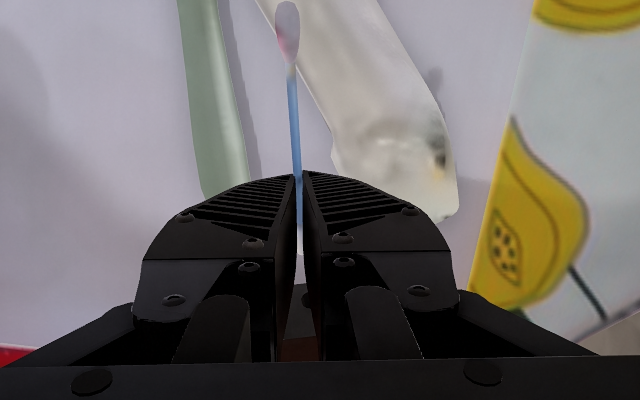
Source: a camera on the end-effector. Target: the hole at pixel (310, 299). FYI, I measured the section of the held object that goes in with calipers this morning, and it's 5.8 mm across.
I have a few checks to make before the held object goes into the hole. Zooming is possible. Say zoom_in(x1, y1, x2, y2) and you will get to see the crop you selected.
zoom_in(230, 170, 390, 330)
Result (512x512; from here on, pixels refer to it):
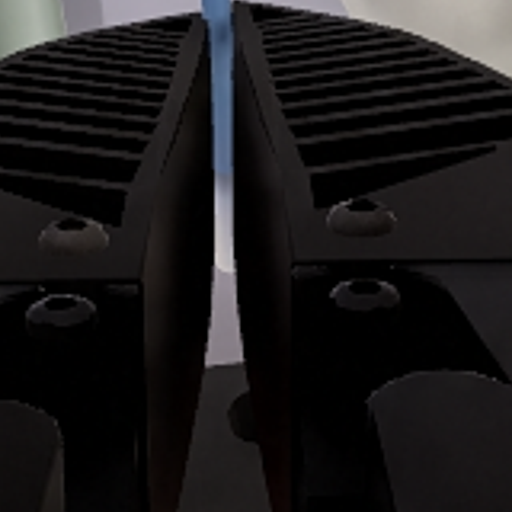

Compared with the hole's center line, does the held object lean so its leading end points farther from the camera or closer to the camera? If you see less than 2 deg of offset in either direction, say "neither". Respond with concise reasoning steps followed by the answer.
Leading end at [233, 264]
30 mm back along its center line: [217, 35]
If it were straight, that would be at [187, 59]
The difference has a component of 18.7 px farther from the camera
At about 7.88 px/mm, that's 18.7 / 7.88 = 2.4 mm
Its back end leans asin(2.4 / 30) = 5° that way, so its leading end points closer to the camera
Final answer: Closer

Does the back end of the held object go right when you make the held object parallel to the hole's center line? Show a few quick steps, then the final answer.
Leading end at [233, 264]
30 mm back along its center line: [217, 35]
If it were straight, that would be at [187, 59]
The difference has a component of 35.0 px right
At about 11.31 px/mm, that's 35.0 / 11.31 = 3.1 mm
Its back end leans asin(3.1 / 30) = 6° that way, so its leading end points left
Final answer: No

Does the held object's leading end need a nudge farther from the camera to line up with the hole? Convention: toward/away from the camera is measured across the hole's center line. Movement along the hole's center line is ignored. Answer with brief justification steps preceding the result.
Leading end at [233, 264], hole at [258, 415]
Gap along the axis ≈ 16.5 mm
Pushed straight in, it lands at [254, 355]
Its miss has a component of 59.5 px farther from the camera
Scale that way ≈ 7.86 px/mm
Offset = 59.5 / 7.86 = 7.6 mm
Final answer: No
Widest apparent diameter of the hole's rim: 64 px
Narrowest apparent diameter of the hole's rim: 54 px
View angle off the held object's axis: 43 deg
